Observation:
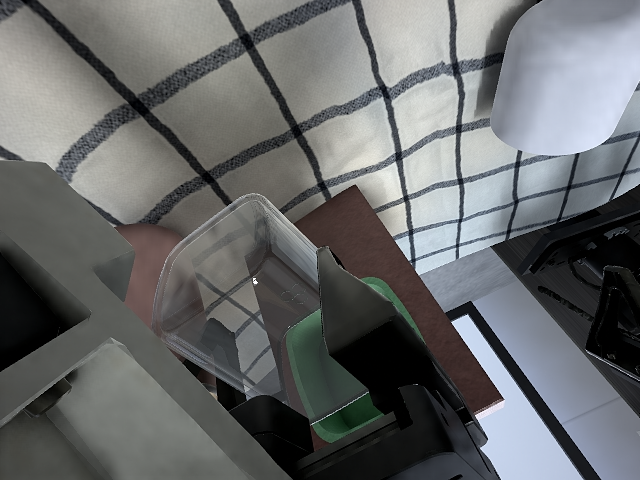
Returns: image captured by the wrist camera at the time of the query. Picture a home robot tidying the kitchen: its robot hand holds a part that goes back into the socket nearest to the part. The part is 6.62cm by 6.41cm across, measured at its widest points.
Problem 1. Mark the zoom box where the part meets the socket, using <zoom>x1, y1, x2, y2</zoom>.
<zoom>100, 90, 490, 480</zoom>
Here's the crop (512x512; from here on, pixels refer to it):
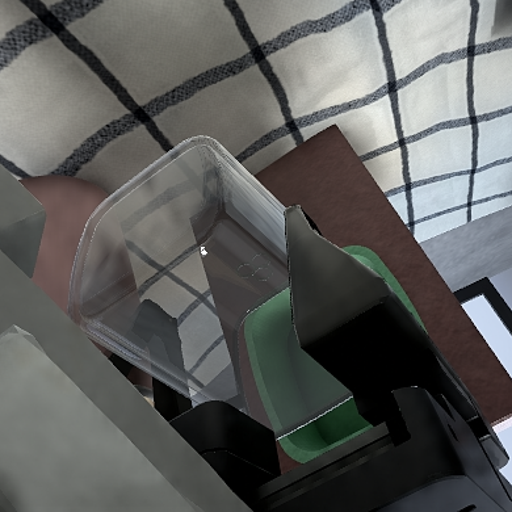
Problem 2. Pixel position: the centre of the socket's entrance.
(331,344)
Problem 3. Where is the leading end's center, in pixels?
(300,342)
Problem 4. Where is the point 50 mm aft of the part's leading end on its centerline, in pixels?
(226,283)
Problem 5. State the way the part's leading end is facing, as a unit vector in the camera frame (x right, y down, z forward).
[0.54, 0.61, 0.59]
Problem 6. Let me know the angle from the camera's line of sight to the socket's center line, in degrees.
23°
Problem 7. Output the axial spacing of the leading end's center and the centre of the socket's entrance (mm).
10 mm
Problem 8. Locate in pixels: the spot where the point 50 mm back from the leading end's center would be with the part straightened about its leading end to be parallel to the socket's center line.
(238,313)
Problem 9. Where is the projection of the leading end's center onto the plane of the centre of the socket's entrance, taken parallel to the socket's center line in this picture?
(309,346)
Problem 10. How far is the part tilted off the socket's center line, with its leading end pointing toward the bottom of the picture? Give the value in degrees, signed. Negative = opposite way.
8
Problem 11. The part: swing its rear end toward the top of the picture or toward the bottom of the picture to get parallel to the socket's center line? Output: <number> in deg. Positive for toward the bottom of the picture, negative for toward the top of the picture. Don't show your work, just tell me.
8
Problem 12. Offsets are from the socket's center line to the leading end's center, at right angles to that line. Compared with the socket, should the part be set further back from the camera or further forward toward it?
Further forward
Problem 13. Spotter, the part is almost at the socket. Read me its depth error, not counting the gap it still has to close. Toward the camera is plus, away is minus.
-9 mm
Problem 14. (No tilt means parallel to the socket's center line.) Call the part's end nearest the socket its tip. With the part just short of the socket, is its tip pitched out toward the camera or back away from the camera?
Out toward the camera
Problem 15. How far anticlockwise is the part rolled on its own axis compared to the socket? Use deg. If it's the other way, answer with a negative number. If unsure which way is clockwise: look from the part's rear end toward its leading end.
1
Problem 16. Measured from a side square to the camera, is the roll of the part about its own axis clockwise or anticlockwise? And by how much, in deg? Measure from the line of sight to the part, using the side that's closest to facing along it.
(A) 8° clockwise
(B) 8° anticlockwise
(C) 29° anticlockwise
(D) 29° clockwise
D
